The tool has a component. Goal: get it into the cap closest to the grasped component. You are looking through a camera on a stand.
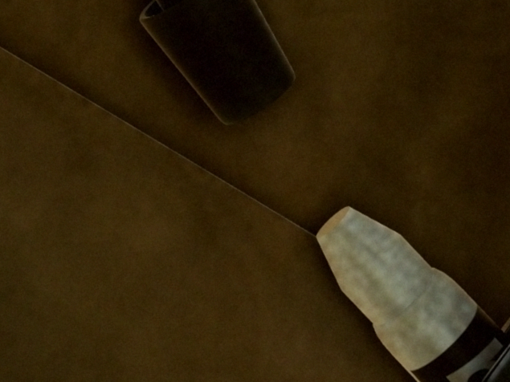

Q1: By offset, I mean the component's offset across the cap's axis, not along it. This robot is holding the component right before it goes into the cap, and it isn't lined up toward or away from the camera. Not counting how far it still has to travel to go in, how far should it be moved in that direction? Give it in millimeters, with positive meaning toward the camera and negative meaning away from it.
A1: +1.3 mm
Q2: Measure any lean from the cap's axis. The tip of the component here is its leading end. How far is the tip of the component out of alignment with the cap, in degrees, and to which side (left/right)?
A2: 9 degrees, left
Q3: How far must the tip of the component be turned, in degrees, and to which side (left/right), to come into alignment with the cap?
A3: 9 degrees, right
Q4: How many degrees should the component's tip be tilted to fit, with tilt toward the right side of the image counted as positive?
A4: 9°
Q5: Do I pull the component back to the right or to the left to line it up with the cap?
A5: right
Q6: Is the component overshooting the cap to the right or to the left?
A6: left
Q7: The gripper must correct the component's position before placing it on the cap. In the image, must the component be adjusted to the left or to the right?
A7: To the right
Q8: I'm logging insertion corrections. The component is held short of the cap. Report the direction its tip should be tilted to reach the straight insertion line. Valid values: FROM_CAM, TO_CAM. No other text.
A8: TO_CAM
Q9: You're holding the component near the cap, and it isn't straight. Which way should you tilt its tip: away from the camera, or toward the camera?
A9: toward
